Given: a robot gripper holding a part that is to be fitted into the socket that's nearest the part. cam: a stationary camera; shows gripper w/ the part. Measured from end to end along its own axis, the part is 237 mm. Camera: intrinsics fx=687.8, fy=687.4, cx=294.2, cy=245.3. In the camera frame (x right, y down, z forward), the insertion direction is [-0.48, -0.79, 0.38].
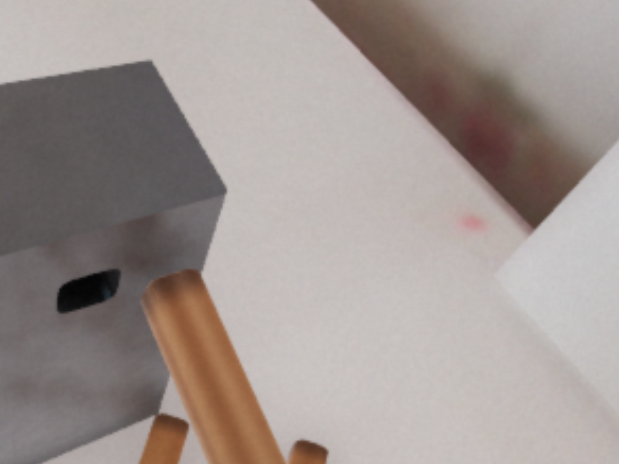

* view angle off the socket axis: 63°
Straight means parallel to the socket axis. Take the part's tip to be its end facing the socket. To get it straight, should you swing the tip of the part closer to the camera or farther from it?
farther
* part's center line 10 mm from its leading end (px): (197, 350)
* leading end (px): (167, 282)
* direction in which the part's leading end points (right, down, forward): [-0.43, -0.86, 0.26]
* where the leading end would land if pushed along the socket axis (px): (157, 261)
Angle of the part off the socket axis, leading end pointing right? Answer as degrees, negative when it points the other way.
3
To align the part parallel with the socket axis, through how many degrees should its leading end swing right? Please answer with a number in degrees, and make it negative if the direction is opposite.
-3
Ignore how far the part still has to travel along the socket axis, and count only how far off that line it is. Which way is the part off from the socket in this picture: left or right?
right
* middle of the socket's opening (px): (88, 291)
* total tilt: 9°
